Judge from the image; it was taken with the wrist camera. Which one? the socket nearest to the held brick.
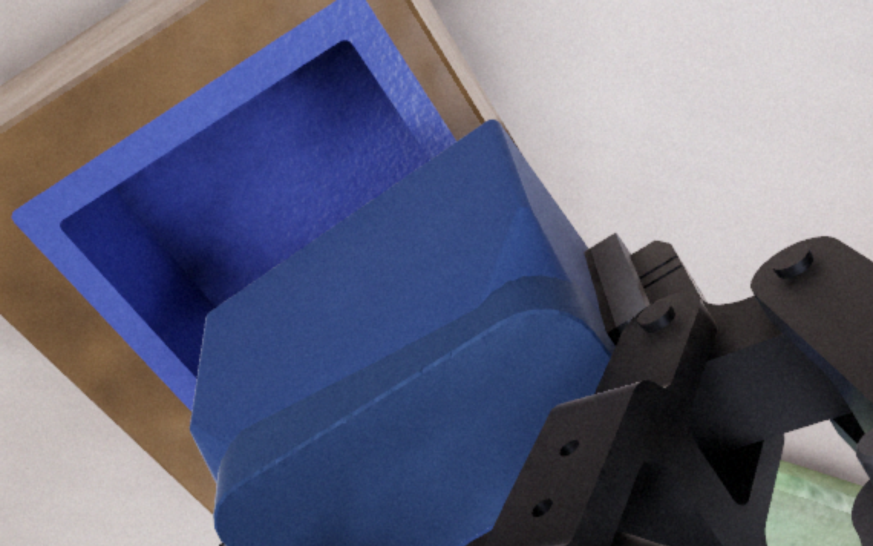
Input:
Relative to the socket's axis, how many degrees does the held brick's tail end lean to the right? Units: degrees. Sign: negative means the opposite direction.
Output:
0
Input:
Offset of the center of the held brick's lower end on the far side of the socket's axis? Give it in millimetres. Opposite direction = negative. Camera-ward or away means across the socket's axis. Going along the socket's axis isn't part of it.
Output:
8
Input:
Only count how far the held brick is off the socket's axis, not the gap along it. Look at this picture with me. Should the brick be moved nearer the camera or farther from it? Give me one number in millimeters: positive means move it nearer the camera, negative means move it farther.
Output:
+8 mm
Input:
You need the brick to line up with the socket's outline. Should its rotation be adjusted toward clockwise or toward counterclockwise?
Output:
It should be adjusted toward clockwise.
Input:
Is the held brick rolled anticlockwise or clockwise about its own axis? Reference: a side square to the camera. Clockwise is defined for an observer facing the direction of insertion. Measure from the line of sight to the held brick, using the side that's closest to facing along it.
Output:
anticlockwise
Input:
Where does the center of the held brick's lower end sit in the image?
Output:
(445, 341)
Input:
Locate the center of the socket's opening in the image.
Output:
(302, 269)
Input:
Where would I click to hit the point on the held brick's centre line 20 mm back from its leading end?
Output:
(457, 408)
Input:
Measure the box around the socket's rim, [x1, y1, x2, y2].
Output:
[45, 36, 530, 454]
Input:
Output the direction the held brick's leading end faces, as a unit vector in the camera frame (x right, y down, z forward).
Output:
[-0.14, -0.55, 0.82]
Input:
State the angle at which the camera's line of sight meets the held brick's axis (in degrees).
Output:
36°
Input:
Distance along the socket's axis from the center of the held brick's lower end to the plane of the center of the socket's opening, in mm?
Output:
16 mm
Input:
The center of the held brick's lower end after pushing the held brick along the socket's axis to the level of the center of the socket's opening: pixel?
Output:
(437, 296)
